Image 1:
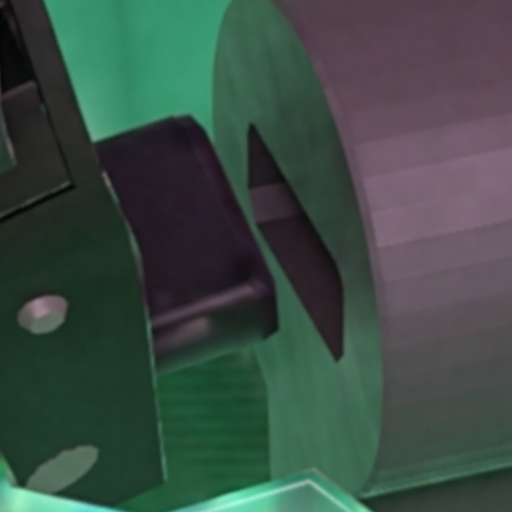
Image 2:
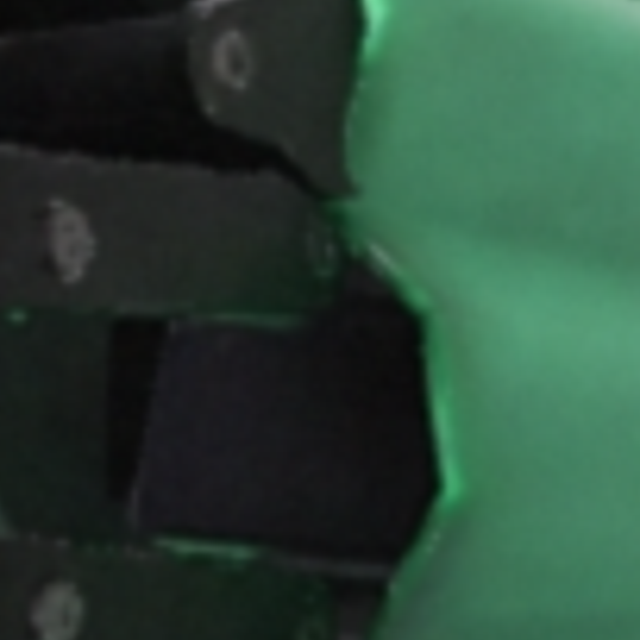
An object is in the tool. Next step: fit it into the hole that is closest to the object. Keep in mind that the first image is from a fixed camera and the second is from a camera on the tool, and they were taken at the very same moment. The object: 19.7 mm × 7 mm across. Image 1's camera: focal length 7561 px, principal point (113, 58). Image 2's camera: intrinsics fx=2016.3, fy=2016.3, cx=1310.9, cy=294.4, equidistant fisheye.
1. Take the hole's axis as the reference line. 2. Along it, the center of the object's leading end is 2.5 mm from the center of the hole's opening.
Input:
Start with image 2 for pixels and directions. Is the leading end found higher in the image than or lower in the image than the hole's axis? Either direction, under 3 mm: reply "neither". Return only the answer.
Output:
lower

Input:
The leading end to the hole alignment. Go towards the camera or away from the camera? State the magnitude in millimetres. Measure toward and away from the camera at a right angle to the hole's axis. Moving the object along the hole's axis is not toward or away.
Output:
towards, 0.5 mm

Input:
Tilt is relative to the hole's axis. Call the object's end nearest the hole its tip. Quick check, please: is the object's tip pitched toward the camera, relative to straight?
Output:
Yes

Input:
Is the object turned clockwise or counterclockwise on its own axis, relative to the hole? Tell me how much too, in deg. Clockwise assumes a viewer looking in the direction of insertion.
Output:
clockwise, 13°

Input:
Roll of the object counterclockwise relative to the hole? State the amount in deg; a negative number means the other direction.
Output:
-13

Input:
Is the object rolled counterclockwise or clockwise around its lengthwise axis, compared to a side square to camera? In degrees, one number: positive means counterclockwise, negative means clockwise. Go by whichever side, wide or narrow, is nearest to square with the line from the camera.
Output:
-12
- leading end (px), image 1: (243, 220)
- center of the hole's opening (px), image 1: (294, 243)
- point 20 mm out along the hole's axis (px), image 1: (40, 295)
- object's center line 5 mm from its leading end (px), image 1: (181, 240)
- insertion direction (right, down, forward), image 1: [0.95, -0.19, 0.25]
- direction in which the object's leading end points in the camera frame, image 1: [0.94, -0.30, 0.17]
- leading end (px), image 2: (166, 433)
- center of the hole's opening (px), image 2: (149, 381)
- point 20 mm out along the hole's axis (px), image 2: (283, 386)
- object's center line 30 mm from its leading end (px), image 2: (418, 447)
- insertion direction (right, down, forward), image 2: [-0.93, 0.01, 0.38]
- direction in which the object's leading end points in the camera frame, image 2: [-0.97, 0.00, 0.24]
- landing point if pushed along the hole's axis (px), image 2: (151, 432)
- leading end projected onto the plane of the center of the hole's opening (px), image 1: (275, 213)

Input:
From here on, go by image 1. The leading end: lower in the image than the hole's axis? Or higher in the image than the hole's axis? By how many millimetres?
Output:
higher, 2.5 mm

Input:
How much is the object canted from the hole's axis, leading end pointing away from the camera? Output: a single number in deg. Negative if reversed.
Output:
-5

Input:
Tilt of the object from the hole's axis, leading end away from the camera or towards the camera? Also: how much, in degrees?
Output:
towards, 5°
